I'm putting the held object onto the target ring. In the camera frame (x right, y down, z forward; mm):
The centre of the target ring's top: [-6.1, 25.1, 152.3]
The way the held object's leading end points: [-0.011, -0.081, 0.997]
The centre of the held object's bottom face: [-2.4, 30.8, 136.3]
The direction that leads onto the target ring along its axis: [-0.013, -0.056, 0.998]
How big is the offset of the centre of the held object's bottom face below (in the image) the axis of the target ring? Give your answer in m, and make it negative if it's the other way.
0.0048
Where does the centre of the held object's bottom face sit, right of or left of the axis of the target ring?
Right
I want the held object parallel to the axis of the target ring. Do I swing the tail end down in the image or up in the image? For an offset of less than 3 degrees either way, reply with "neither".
neither
